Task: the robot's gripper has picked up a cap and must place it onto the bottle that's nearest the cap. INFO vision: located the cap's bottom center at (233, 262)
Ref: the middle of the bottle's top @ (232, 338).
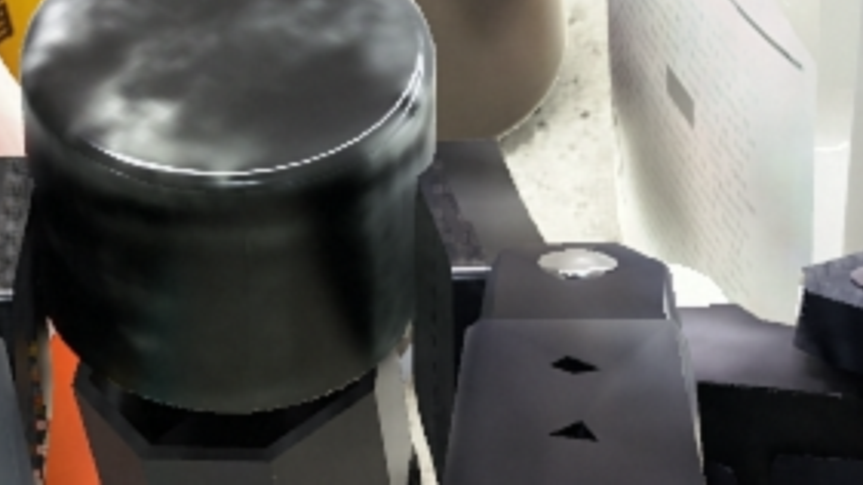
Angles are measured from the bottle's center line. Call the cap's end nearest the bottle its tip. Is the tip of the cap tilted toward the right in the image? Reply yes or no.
no

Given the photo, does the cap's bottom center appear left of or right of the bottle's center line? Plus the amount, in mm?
right, 1.5 mm

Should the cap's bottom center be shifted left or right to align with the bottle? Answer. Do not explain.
left

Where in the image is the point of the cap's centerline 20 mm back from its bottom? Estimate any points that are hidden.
(227, 84)

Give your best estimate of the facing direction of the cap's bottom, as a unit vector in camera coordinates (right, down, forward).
[-0.01, 0.80, 0.60]

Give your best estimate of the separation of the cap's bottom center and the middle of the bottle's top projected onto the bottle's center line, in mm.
8.7 mm

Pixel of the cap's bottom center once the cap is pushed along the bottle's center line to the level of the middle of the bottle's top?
(248, 331)

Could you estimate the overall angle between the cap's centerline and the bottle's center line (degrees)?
7°
